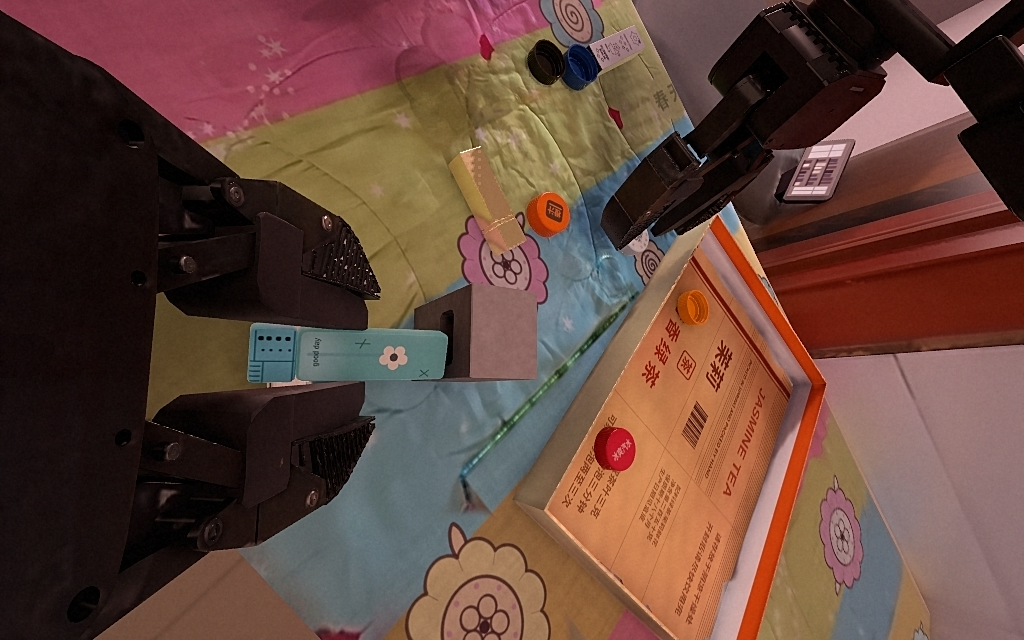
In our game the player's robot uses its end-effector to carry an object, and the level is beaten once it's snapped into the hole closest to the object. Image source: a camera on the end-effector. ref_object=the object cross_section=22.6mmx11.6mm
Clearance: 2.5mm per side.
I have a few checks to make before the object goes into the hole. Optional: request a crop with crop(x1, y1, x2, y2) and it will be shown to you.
crop(230, 230, 510, 510)
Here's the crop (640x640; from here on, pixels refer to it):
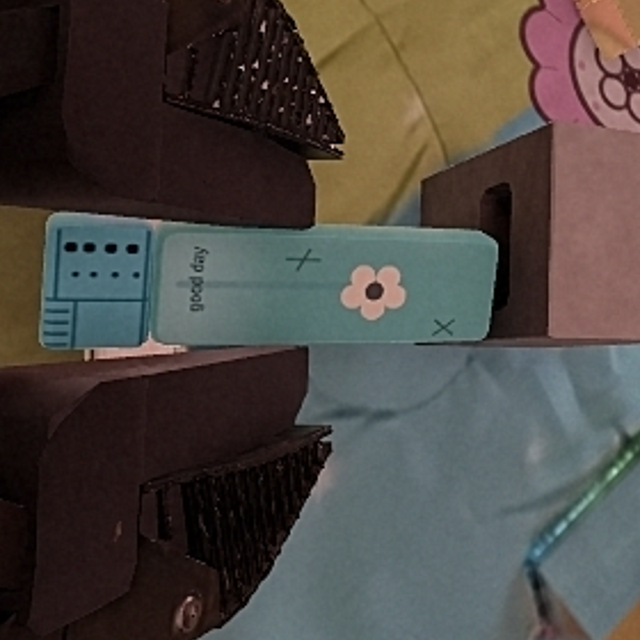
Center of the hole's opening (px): [493, 247]
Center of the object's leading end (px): [488, 285]
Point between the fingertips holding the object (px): [291, 288]
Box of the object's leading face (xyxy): [473, 230, 503, 341]
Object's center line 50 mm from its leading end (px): [239, 282]
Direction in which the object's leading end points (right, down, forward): [0.86, 0.05, 0.51]
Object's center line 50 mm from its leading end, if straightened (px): [241, 271]

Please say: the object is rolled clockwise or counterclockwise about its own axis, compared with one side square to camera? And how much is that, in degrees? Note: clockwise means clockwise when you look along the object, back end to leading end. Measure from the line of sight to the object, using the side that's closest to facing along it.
Clockwise, 15°

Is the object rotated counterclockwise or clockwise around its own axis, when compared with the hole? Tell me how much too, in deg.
Clockwise, 19°

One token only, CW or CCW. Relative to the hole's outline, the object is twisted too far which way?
CW

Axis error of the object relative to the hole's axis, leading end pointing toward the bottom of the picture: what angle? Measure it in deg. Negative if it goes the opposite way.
-2

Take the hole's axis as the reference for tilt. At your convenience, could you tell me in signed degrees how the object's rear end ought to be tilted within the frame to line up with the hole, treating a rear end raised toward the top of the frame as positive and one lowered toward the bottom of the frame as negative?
+2°

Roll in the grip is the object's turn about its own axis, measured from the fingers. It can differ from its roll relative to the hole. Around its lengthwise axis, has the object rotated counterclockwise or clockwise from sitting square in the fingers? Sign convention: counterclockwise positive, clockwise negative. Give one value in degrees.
-15

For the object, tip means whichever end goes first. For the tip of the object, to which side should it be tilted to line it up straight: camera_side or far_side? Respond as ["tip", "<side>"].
["tip", "far_side"]

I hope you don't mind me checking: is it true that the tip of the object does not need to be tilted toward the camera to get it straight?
Yes
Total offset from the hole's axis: 0.85 cm
